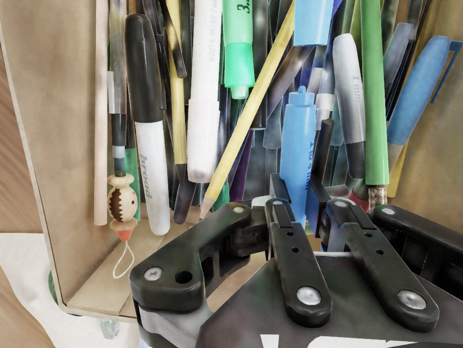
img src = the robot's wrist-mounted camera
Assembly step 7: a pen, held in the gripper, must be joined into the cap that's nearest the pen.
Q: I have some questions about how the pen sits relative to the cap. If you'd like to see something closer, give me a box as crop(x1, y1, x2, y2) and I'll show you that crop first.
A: crop(190, 10, 380, 200)
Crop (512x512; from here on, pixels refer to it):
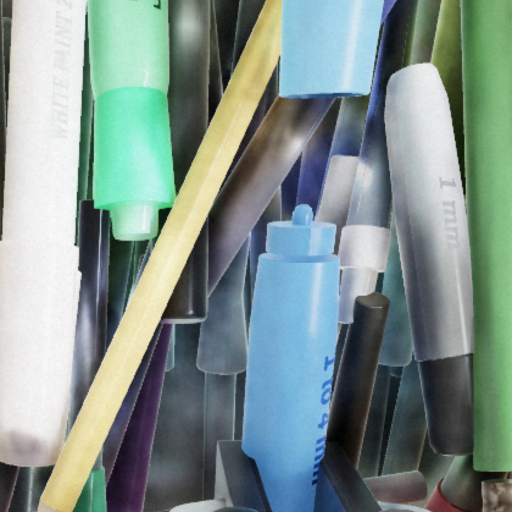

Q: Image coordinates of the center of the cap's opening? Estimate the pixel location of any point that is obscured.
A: (323, 95)

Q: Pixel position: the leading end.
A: (303, 204)

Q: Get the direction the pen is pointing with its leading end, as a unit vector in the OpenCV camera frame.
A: [-0.01, -0.92, -0.38]

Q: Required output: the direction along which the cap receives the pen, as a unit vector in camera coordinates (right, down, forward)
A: [-0.02, -0.93, -0.37]

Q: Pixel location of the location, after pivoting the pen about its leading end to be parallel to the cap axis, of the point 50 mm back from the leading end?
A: (284, 446)

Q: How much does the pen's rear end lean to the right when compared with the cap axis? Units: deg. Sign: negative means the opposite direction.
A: 0
